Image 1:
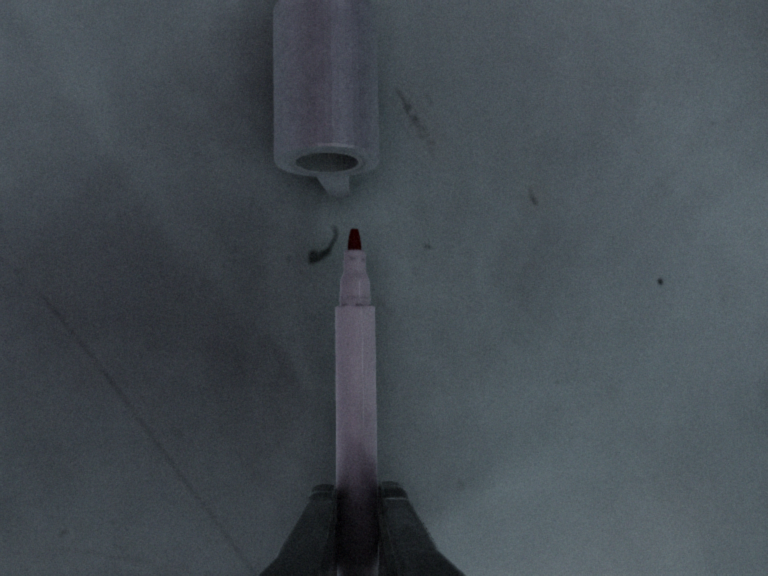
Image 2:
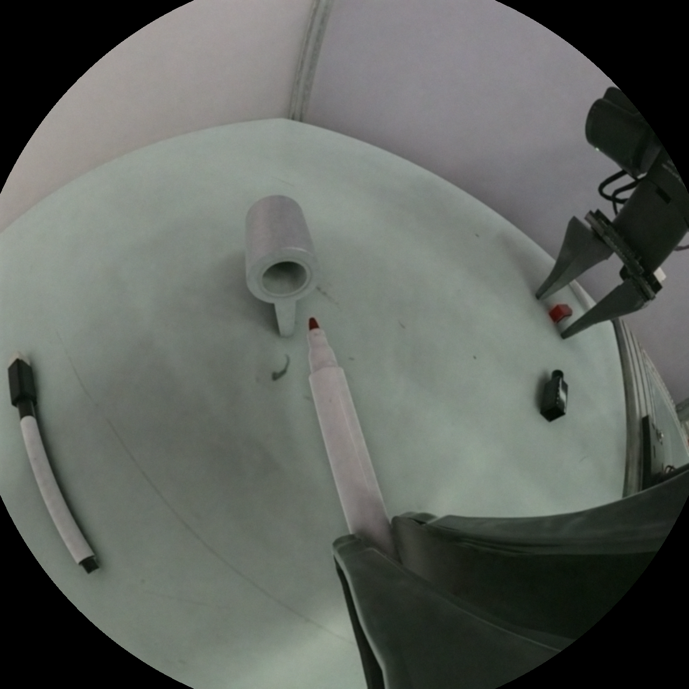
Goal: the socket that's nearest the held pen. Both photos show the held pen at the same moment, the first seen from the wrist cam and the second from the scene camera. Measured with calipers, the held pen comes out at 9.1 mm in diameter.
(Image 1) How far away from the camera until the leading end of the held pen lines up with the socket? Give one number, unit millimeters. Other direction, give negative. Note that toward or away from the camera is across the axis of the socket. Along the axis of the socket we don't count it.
-2
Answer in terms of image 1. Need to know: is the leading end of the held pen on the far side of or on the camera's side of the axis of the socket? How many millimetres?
far side, 2 mm
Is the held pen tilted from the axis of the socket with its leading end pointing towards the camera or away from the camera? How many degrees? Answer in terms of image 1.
0°
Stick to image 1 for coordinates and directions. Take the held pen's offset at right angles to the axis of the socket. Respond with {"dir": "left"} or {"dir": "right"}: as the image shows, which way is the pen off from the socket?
{"dir": "right"}
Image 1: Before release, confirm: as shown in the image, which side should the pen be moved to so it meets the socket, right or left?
Left
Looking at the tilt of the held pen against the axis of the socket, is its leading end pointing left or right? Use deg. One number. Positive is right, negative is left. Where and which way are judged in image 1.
0
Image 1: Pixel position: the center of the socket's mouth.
(327, 162)
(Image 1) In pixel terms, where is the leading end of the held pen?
(354, 228)
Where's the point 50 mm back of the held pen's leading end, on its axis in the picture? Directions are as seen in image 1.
(356, 447)
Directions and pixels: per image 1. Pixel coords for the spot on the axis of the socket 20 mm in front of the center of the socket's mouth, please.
(328, 248)
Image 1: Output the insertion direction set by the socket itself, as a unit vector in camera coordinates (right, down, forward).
[-0.02, -0.99, 0.10]
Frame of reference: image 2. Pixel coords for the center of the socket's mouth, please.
(284, 278)
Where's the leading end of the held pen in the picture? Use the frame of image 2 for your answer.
(311, 318)
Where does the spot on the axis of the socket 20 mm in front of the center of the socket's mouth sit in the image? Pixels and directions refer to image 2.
(294, 329)
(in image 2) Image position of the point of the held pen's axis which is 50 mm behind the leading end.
(360, 496)
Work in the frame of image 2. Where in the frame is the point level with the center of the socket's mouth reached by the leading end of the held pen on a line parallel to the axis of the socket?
(302, 282)
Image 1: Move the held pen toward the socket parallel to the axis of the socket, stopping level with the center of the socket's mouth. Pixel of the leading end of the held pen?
(353, 165)
